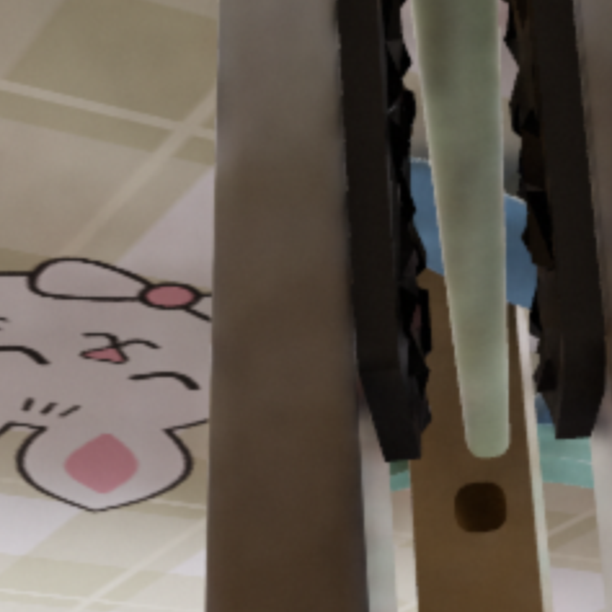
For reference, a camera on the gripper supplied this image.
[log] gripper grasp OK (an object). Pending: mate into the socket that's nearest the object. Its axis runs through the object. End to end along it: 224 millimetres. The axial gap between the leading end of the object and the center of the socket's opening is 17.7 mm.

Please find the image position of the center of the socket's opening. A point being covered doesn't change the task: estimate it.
(480, 507)

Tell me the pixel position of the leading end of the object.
(487, 440)

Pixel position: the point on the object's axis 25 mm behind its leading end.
(481, 356)

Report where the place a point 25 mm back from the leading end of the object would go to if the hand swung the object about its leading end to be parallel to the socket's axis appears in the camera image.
(467, 356)

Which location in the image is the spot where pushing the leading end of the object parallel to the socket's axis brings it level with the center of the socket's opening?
(500, 490)

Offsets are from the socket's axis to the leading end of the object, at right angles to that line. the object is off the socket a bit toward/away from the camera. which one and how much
away, 1 mm

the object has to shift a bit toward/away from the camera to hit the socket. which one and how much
toward, 1 mm

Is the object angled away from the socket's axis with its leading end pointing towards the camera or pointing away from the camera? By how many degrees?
1° away

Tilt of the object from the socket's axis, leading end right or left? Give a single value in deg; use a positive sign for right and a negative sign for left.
-3
